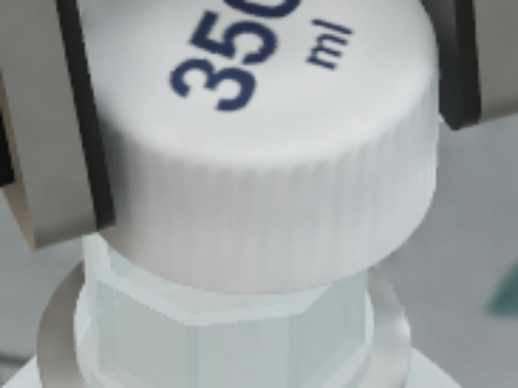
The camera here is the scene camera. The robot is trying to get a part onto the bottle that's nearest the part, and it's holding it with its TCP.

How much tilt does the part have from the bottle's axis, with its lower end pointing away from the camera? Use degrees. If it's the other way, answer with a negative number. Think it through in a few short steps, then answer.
Lower end at [256, 173]
10 mm back along its center line: [254, 80]
If it were straight, that would be at [256, 82]
The difference has a component of 2.6 px further from the camera
At about 8.33 px/mm, that's 2.6 / 8.33 = 0.3 mm
Its rear end leans asin(0.3 / 10) = 2° that way, so its lower end points nearer to the camera
Answer: -2
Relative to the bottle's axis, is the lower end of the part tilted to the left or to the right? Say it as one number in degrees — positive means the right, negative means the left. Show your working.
Lower end at [256, 173]
10 mm back along its center line: [254, 80]
If it were straight, that would be at [256, 82]
The difference has a component of 1.4 px to the left
At about 12.43 px/mm, that's 1.4 / 12.43 = 0.1 mm
Its rear end leans asin(0.1 / 10) = 1° that way, so its lower end points to the right
Answer: +1
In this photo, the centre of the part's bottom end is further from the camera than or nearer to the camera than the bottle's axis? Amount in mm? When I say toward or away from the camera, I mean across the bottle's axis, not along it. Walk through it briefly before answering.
Lower end at [256, 173], bottle at [223, 224]
Gap along the axis ≈ 6.3 mm
Pushed straight on, it lands at [256, 228]
Its miss has a component of 4.0 px nearer to the camera
Scale that way ≈ 8.34 px/mm
Offset = 4.0 / 8.34 = 0.5 mm
Answer: 0.5 mm nearer
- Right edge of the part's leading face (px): [435, 171]
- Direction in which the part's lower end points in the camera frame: [-0.01, 0.72, 0.69]
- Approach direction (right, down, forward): [-0.02, 0.70, 0.71]
